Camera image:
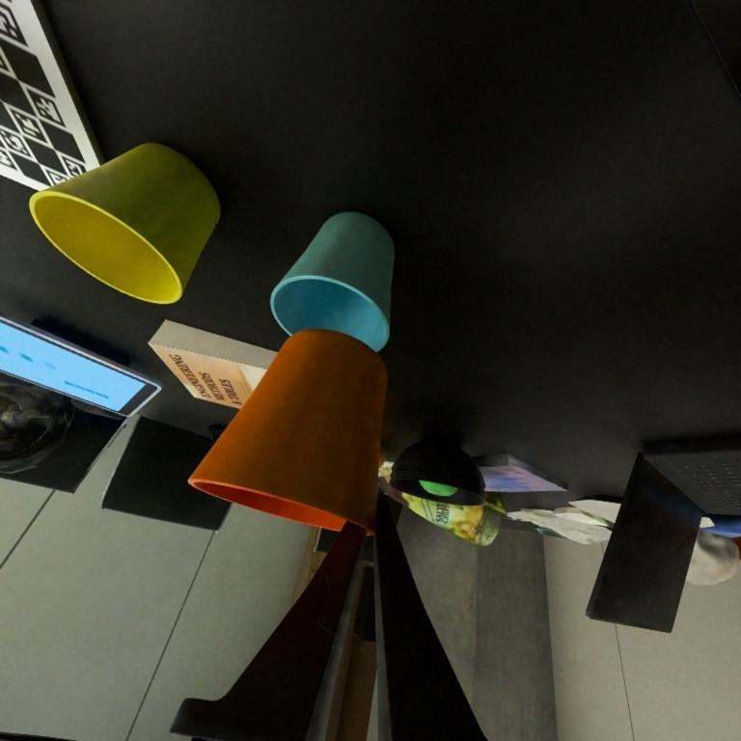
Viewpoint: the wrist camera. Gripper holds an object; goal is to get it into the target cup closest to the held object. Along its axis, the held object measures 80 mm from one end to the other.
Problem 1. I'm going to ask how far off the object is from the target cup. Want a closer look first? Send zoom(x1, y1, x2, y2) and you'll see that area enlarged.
zoom(160, 190, 620, 650)
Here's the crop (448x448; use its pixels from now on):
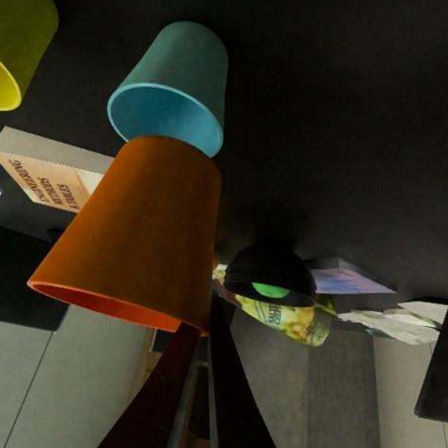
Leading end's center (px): [172, 166]
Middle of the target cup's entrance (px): [165, 130]
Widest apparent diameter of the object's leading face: 97 px
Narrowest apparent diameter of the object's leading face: 52 px
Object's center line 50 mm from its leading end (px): [143, 246]
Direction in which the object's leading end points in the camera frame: [0.22, -0.81, 0.54]
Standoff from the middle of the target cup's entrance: 31.2 mm
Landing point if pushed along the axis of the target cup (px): [185, 125]
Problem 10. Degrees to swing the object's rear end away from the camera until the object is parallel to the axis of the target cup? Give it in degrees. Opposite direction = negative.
+3.2
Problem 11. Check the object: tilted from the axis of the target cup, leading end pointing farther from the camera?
Yes
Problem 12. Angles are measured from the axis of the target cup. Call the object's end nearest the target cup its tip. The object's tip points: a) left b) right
b
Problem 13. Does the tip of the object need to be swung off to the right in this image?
No.
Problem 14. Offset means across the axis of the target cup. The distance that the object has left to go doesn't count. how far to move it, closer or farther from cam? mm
farther, 11.9 mm
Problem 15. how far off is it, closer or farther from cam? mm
closer, 11.9 mm
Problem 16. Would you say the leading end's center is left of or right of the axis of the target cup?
Right
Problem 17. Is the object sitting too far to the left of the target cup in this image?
No
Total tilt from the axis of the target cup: 3.5°
